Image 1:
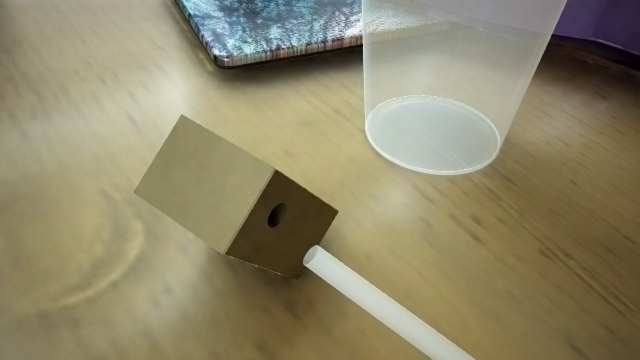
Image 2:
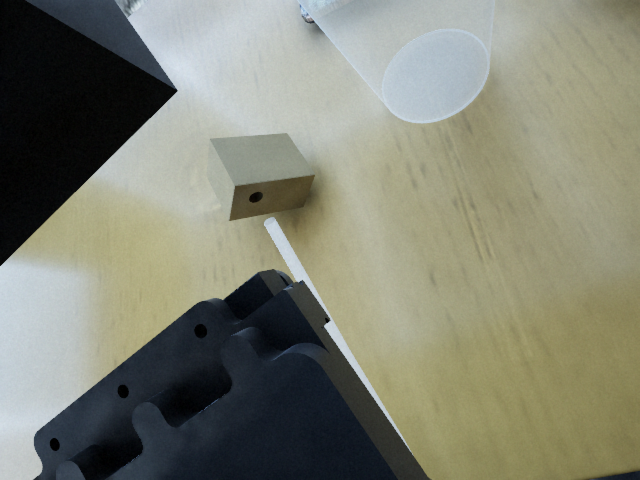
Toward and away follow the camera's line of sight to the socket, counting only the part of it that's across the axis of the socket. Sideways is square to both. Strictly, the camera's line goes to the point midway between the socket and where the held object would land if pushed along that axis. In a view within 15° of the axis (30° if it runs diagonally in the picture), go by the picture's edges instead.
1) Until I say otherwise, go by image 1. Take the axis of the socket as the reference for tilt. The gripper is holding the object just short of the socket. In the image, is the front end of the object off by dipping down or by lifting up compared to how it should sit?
up
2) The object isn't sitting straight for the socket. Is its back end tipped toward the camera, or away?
Away
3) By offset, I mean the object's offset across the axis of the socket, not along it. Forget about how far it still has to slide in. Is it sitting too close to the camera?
No
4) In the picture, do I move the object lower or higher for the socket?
Move it higher in the picture.
